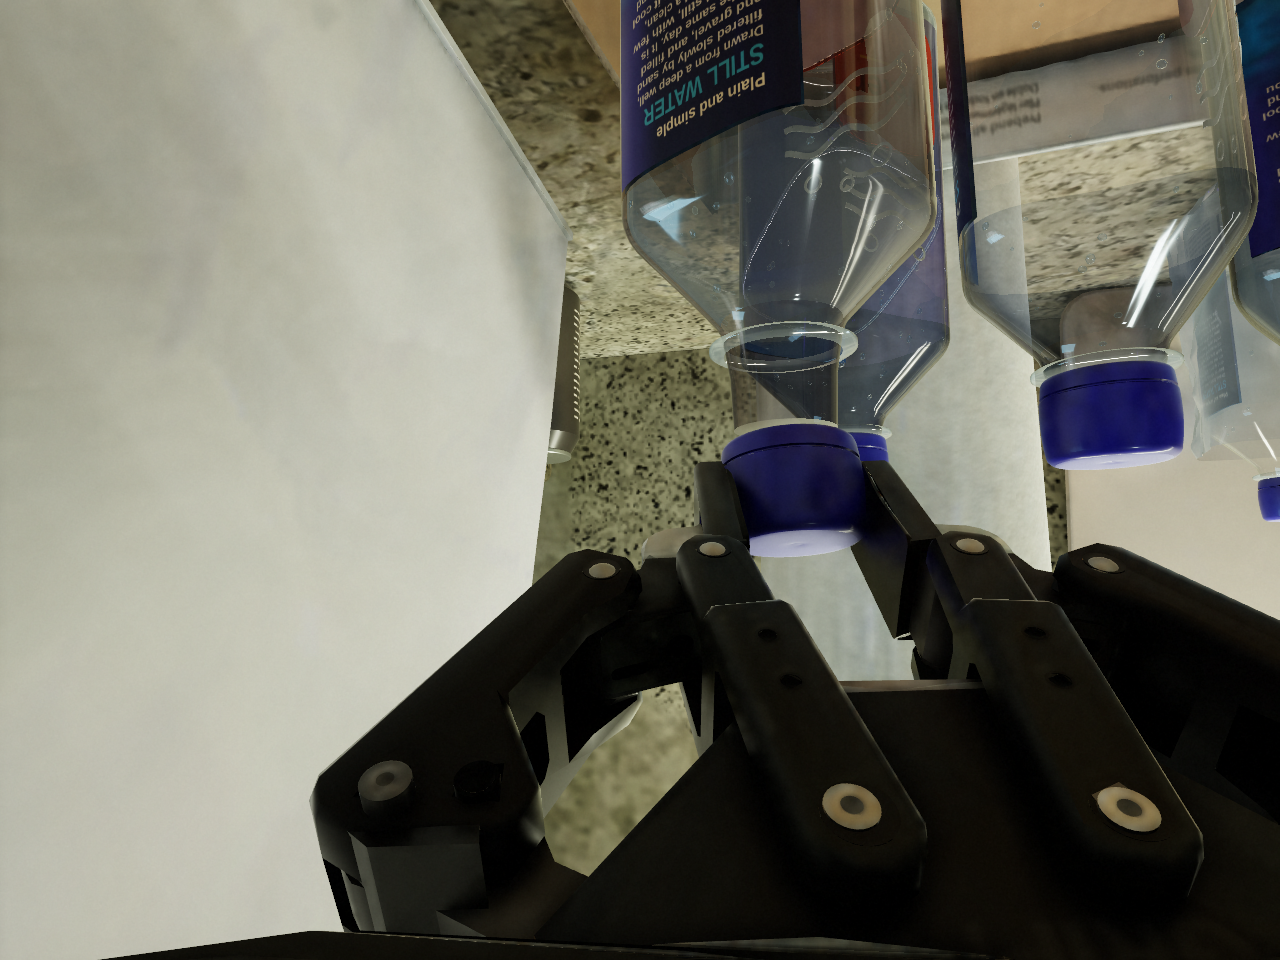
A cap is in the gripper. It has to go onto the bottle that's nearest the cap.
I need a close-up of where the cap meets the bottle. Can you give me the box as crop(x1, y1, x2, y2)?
crop(710, 340, 930, 560)
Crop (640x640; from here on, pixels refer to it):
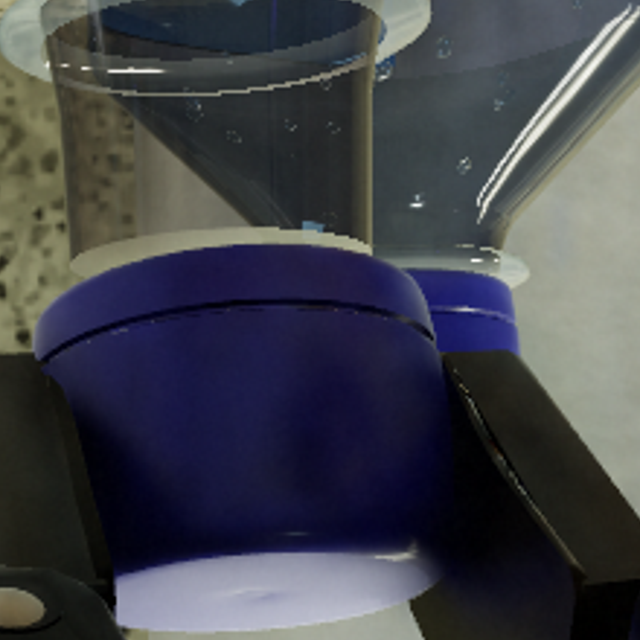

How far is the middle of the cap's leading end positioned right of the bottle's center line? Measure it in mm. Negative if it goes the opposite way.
0.3

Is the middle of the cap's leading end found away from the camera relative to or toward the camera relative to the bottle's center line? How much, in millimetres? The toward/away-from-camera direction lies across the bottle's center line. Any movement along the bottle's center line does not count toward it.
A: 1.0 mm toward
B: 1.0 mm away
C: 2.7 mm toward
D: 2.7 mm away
C

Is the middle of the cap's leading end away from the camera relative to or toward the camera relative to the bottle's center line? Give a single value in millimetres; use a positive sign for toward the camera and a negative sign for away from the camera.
2.7

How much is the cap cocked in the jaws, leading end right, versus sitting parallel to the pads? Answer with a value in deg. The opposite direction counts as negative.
-1

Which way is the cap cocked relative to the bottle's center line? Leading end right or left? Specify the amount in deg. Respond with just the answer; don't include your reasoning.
3° left

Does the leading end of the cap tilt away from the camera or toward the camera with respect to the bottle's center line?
Away

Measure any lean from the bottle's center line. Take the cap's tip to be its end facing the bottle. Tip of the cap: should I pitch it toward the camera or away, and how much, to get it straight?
Toward, 9°
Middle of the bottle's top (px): [219, 261]
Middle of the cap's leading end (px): [225, 312]
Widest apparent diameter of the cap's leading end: 395 px
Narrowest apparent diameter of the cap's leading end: 131 px
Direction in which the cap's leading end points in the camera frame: [-0.02, -0.95, 0.31]
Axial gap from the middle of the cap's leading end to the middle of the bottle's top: 4.5 mm
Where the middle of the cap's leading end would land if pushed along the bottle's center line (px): [223, 254]
